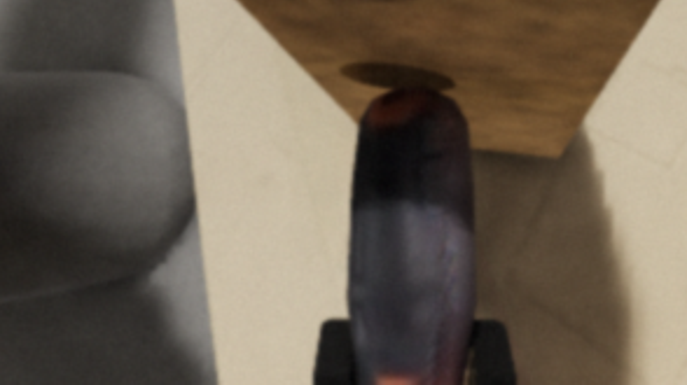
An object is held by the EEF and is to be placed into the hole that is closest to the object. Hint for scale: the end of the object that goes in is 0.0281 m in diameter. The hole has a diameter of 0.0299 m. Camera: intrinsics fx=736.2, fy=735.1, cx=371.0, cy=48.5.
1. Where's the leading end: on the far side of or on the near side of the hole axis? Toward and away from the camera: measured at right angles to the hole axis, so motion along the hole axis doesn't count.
near side
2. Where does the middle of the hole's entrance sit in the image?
(396, 78)
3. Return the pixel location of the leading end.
(412, 88)
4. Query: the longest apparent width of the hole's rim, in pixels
118 px
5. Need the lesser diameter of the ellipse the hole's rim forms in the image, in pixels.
26 px
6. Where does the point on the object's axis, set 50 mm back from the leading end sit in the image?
(414, 313)
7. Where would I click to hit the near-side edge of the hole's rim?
(398, 64)
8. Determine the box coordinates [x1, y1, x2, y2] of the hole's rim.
[338, 62, 455, 92]
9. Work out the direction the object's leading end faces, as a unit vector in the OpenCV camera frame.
[0.01, -0.97, 0.26]
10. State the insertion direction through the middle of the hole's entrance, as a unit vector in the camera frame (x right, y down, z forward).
[0.13, -0.96, 0.26]
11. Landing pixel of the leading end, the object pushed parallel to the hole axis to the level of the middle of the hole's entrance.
(415, 67)
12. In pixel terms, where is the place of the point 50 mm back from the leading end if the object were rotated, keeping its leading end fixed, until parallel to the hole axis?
(385, 311)
